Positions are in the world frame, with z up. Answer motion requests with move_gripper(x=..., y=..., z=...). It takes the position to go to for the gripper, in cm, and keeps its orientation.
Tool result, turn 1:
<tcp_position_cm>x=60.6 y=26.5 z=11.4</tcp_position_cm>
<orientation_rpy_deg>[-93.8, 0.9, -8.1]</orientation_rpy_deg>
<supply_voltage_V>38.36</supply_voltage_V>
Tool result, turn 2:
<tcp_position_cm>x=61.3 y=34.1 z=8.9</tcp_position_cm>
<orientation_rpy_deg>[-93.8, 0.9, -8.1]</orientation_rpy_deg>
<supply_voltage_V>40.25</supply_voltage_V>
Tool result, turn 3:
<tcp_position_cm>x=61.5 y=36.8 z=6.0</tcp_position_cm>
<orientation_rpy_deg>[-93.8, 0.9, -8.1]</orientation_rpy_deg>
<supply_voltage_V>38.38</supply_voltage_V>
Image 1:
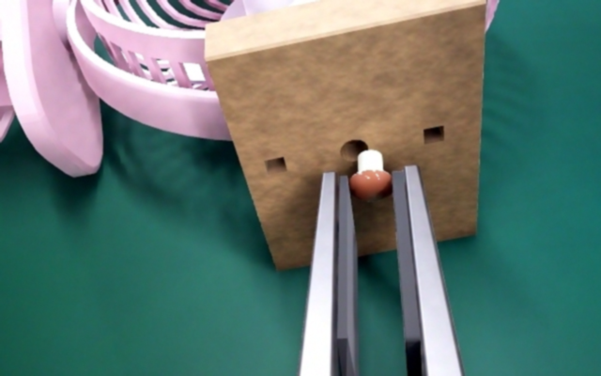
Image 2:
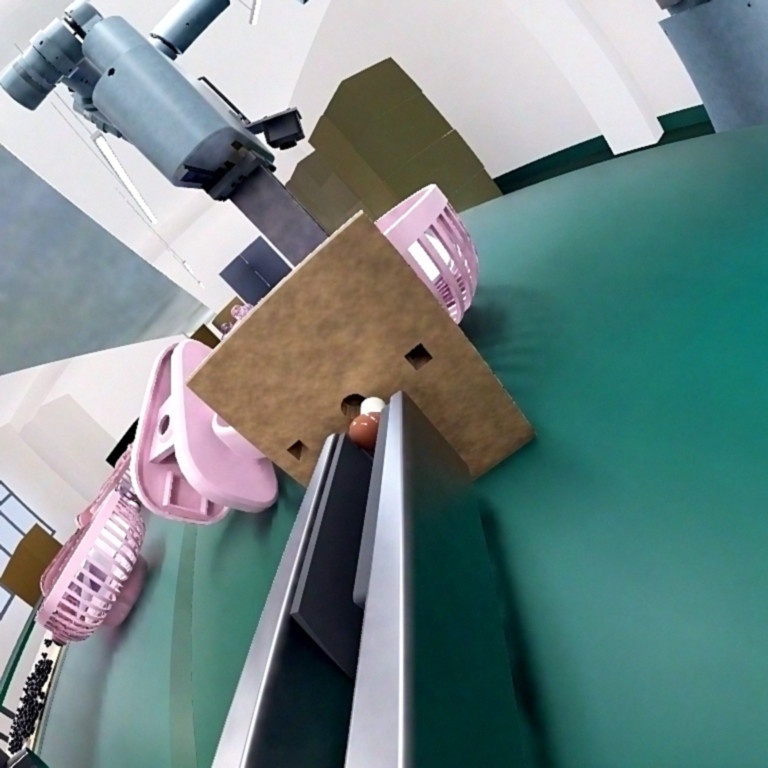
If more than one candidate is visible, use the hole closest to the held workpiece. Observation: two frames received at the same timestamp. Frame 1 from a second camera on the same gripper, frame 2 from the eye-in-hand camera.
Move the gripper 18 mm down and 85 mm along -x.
move_gripper(x=53.0, y=36.8, z=4.2)
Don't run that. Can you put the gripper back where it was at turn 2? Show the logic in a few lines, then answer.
Now at x=61.5 y=36.8 z=6.0
Move by x=-0.2 y=-2.7 z=2.9
x: 61.5 - 0.2 = 61.3
y: 36.8 - 2.7 = 34.1
z: 6.0 + 2.9 = 8.9
Answer: move_gripper(x=61.3, y=34.1, z=8.9)
